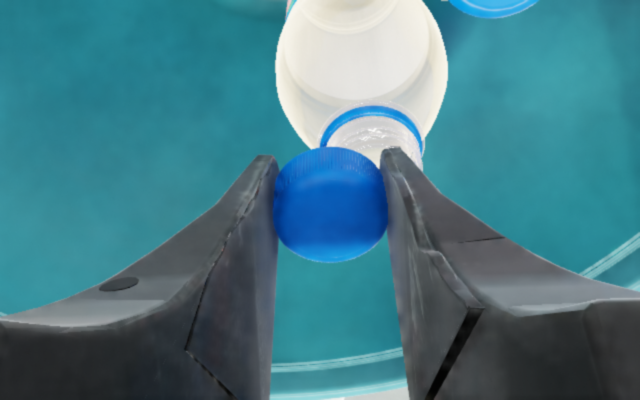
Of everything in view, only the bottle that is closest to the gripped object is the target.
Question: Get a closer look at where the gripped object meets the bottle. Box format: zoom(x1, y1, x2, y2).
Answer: zoom(210, 30, 490, 310)
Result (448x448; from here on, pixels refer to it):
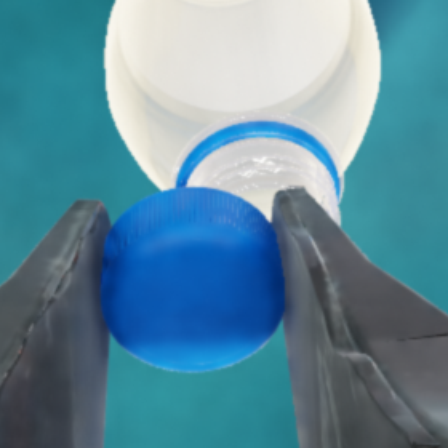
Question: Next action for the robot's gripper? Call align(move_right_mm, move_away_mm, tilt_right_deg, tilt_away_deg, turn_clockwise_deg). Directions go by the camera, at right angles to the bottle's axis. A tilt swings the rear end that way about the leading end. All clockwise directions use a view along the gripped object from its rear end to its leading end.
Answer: align(12.8, 0.2, -1, 3, 0)
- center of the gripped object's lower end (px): (191, 261)
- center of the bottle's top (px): (264, 241)
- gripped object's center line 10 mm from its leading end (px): (193, 299)
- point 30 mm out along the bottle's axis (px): (281, 368)
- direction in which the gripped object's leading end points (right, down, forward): [-0.02, -0.61, 0.79]
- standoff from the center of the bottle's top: 4.0 mm
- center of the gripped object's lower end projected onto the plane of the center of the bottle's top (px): (190, 246)
